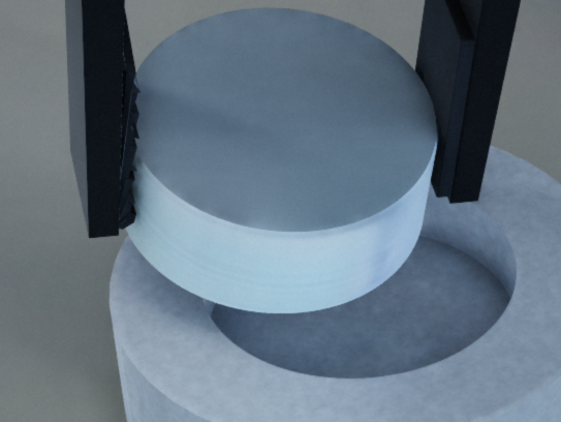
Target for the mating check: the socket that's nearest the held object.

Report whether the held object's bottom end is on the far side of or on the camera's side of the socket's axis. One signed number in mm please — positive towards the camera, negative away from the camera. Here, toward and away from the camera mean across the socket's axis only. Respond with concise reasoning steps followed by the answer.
Lower end at (271, 196), socket at (358, 272)
Gap along the axis ≈ 13.5 mm
Pushed straight in, it lands at (275, 242)
Its miss has a component of 35.3 px away from the camera
Scale that way ≈ 2.79 px/mm
Offset = 35.3 / 2.79 = 12.7 mm
Final answer: -12.7
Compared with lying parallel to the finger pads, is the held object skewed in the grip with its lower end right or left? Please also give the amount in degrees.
0°
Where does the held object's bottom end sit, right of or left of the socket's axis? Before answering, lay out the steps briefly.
Lower end at (271, 196), socket at (358, 272)
Gap along the axis ≈ 13.5 mm
Pushed straight in, it lands at (275, 242)
Its miss has a component of 80.8 px left
Scale that way ≈ 4.41 px/mm
Offset = 80.8 / 4.41 = 18.3 mm
Final answer: left
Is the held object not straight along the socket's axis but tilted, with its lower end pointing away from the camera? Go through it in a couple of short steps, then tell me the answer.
Lower end at (271, 196)
20 mm back along its center line: (278, 134)
If it were straight, that would be at (264, 124)
The difference has a component of 9.5 px towards the camera
At about 2.69 px/mm, that's 9.5 / 2.69 = 3.5 mm
Its rear end leans asin(3.5 / 20) = 10° that way, so its lower end points away from the camera
Final answer: yes
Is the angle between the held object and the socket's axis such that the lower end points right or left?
left
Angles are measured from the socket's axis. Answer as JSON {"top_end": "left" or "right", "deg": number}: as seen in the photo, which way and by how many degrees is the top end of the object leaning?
{"top_end": "right", "deg": 8}
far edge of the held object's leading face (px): (268, 87)
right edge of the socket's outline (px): (515, 260)
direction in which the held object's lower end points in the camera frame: [-0.09, 0.65, 0.75]
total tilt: 13°
